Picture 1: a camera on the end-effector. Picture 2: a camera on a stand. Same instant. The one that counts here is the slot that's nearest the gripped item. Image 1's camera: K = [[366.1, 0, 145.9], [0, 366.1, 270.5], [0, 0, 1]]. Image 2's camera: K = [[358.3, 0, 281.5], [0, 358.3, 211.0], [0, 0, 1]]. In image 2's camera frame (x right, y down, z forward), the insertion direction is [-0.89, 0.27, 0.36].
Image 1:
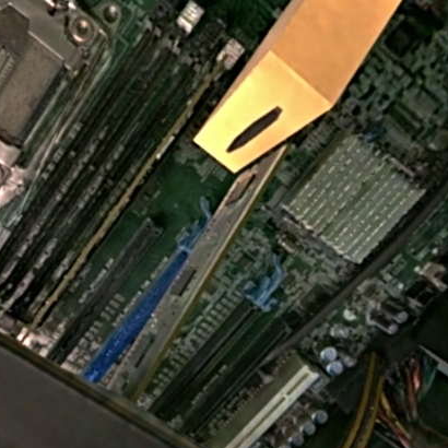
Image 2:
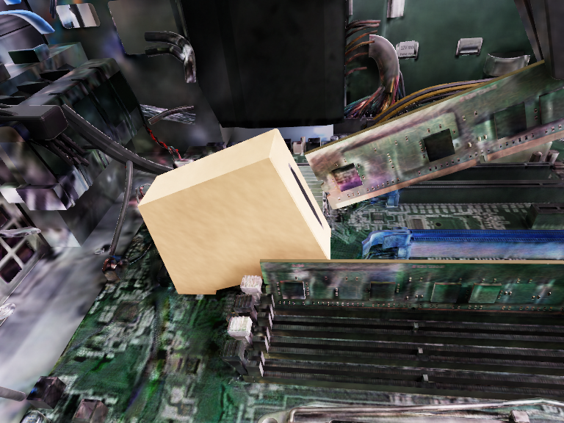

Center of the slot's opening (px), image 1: [249, 133]
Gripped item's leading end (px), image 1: [262, 162]
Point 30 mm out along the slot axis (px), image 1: [199, 207]
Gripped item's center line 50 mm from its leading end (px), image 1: [182, 291]
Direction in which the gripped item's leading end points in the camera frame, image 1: [0.53, -0.83, 0.15]
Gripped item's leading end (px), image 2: [319, 182]
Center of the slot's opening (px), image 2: [307, 198]
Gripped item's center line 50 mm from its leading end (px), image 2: [444, 139]
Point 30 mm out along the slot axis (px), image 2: [380, 175]
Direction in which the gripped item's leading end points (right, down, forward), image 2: [-0.89, 0.30, 0.34]
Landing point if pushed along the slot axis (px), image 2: [308, 186]
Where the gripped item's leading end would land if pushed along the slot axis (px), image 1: [269, 151]

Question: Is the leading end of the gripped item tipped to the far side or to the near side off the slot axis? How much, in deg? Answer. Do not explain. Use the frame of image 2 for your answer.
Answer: Near side, 1 degree

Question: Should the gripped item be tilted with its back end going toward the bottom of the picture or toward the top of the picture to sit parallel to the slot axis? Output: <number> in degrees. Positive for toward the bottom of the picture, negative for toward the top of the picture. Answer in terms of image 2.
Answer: 1

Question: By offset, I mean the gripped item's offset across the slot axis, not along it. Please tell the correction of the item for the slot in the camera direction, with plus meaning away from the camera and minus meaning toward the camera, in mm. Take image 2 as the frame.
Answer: -8 mm

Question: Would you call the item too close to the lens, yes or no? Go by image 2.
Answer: No

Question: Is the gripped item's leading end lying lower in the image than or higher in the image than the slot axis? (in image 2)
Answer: Higher

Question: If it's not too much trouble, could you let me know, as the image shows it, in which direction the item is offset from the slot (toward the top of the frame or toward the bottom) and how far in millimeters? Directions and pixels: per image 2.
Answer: Toward the top of the frame, 5 mm
